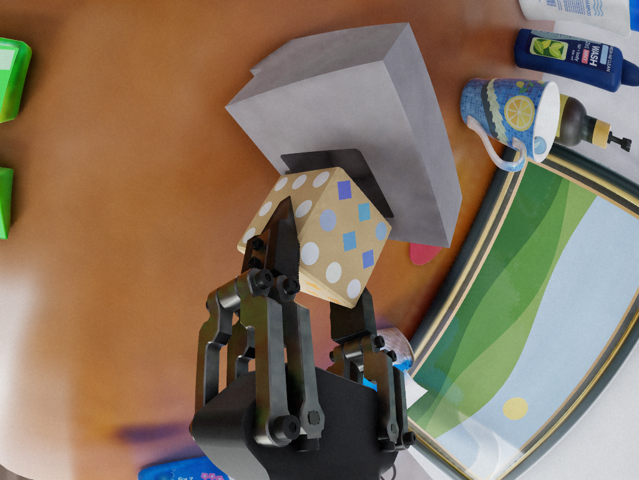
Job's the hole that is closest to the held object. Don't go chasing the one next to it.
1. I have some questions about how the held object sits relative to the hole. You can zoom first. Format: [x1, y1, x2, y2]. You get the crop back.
[240, 130, 430, 320]
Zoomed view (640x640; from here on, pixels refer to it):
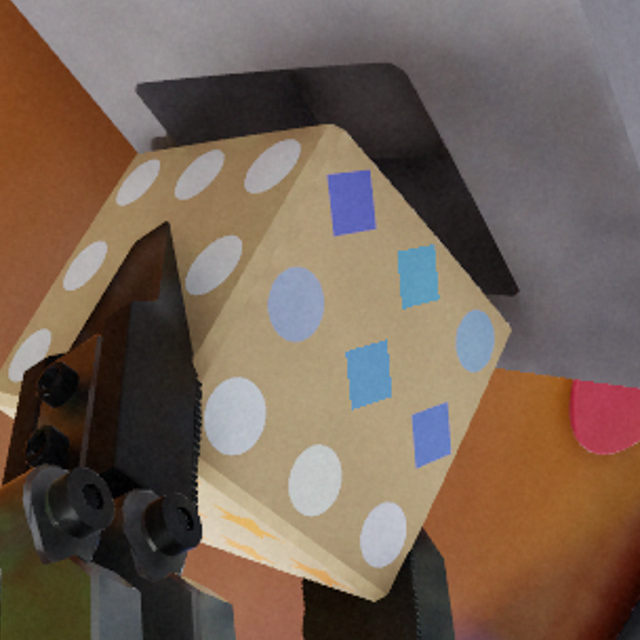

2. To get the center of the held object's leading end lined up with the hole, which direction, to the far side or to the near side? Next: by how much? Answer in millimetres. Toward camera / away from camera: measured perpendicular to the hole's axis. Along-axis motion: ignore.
near side, 8.6 mm

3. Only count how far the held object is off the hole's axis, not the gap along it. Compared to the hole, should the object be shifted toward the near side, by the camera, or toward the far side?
Toward the near side, 8.6 mm.

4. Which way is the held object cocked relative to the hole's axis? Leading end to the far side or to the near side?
near side

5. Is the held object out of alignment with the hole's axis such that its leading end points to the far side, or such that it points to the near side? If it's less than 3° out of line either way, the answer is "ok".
near side

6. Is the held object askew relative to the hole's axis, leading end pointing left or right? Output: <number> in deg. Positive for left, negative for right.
-1

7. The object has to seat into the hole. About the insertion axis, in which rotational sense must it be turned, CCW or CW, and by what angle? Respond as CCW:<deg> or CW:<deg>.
CW:10
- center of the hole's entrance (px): (328, 188)
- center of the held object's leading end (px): (323, 232)
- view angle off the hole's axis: 58°
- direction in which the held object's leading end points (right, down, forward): [0.45, -0.84, 0.30]
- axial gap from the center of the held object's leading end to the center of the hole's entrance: 3.2 mm
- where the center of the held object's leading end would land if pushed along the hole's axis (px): (330, 218)
